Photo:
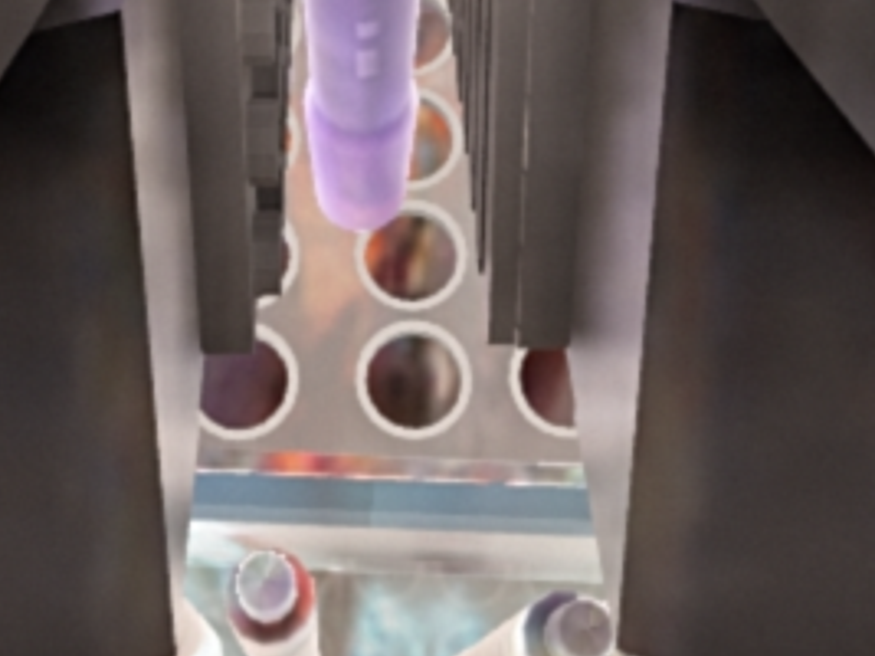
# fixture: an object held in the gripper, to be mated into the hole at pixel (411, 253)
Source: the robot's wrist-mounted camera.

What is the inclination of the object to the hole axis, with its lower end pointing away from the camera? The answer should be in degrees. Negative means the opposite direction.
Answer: -0.4
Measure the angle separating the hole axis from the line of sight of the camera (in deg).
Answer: 15.1
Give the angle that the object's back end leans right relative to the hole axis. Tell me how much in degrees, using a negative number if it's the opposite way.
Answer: -0.2
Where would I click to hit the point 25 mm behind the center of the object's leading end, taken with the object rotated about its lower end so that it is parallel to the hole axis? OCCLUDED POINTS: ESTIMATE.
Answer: [361, 163]
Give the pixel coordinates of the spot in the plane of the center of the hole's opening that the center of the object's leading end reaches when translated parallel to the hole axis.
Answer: [360, 231]
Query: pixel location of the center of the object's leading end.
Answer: [360, 227]
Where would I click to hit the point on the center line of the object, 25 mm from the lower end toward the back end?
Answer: [360, 161]
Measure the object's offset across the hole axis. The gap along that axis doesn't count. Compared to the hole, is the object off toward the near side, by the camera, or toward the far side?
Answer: Toward the far side, 2 mm.
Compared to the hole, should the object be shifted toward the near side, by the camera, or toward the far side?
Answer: Toward the near side, 2 mm.
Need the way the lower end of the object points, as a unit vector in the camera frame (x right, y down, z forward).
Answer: [-0.01, 0.46, 0.89]
